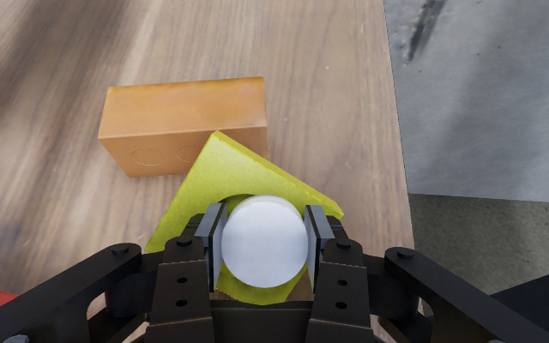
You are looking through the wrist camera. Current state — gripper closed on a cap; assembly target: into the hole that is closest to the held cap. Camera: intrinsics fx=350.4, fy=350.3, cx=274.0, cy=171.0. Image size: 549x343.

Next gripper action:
Swing the cap's tail end 6° away from the camera, pivoting on its leading end. Move the cap 9 mm left and 4 mm away from the camera. Then guide it straight in.
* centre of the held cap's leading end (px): [265, 233]
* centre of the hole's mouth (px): [245, 237]
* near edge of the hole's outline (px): [247, 193]
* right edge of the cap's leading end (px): [304, 235]
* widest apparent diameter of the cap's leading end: 79 px
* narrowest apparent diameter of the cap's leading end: 77 px
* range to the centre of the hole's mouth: 17.0 cm
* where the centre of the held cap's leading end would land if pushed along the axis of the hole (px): [265, 229]
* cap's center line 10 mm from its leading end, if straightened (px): [265, 241]
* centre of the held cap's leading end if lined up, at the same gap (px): [244, 240]
